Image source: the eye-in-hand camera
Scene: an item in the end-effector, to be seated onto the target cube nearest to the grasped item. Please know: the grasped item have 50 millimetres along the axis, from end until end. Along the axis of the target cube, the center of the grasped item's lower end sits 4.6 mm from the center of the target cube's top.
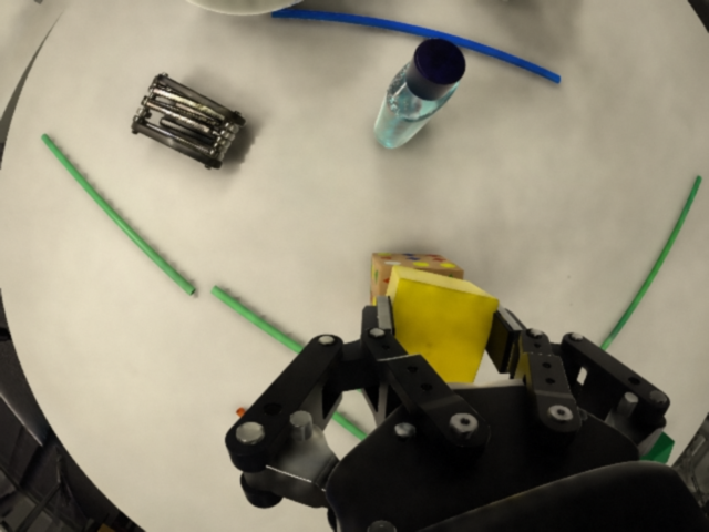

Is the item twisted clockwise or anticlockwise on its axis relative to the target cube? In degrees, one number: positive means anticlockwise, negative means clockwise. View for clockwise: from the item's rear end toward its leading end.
-8.8
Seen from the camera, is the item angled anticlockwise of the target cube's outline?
No
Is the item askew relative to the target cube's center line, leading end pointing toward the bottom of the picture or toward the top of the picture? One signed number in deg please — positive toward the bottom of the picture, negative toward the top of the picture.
3.3
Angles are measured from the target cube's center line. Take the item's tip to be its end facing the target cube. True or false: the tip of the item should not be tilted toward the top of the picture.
False
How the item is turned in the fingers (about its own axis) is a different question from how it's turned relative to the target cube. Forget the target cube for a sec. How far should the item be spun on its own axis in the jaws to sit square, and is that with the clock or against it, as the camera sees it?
10.7 degrees against the clock
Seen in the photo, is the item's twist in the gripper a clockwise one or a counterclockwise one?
It's a clockwise twist.
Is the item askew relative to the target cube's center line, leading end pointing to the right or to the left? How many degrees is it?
Right, 3.9 degrees
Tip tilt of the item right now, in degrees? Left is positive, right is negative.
-3.9°
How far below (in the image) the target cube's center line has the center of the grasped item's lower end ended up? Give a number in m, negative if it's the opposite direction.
0.000
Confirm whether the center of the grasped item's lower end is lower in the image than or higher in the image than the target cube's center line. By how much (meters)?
0.000 m
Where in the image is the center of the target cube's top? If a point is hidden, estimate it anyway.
(419, 310)
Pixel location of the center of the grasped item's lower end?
(422, 312)
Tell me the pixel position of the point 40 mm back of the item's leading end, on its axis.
(434, 334)
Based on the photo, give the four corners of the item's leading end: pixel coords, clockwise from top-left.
(393, 263), (470, 281), (448, 355), (374, 340)
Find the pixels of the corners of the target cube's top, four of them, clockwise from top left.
(379, 265), (465, 270), (453, 349), (373, 347)
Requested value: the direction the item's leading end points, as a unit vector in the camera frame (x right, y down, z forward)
[0.05, -0.14, 0.99]
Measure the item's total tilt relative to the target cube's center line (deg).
5.1 degrees
